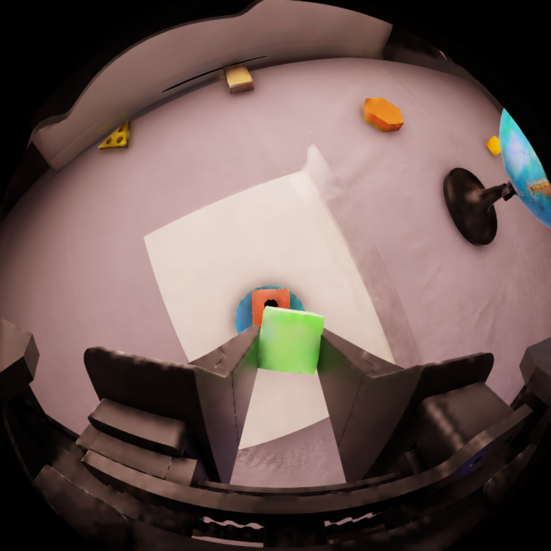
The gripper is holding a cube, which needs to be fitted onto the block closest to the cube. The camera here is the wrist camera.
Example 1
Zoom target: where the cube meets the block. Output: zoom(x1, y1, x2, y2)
zoom(210, 240, 350, 380)
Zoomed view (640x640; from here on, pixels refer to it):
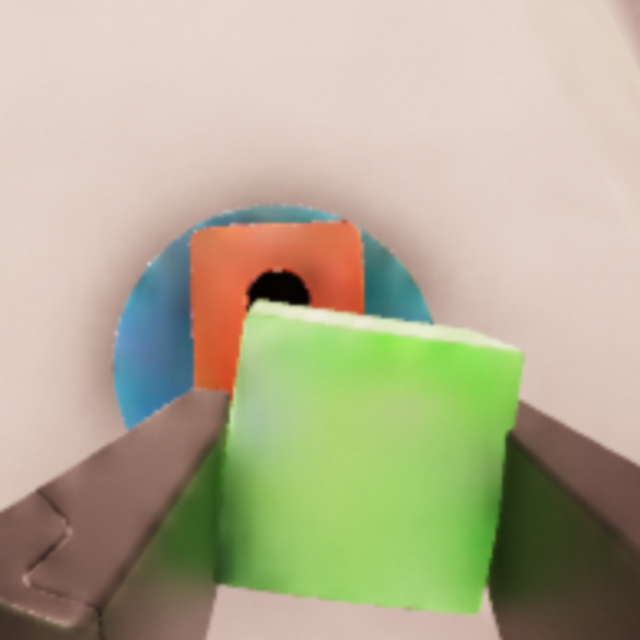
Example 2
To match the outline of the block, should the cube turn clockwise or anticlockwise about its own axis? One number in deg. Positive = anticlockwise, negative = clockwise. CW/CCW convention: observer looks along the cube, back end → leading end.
11
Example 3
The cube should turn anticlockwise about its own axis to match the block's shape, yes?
yes
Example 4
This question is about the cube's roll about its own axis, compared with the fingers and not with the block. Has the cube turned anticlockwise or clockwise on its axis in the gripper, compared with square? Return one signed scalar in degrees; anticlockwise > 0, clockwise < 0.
-6
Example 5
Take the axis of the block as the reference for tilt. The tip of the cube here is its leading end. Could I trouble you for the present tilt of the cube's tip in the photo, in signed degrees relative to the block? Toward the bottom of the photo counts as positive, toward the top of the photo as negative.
-2°
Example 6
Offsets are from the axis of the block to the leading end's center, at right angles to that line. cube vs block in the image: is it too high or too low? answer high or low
low
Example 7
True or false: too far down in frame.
True
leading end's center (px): (348, 425)
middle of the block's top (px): (280, 369)
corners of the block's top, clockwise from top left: (187, 226), (361, 219), (373, 507), (200, 514)
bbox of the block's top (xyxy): [187, 219, 373, 514]
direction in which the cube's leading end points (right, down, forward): [-0.01, 0.09, 1.00]
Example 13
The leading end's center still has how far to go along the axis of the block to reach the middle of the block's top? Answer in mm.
Hard to tell from nearly end-on: about 23 to 40 mm. A look from the side would settle it.
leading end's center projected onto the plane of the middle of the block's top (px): (334, 398)
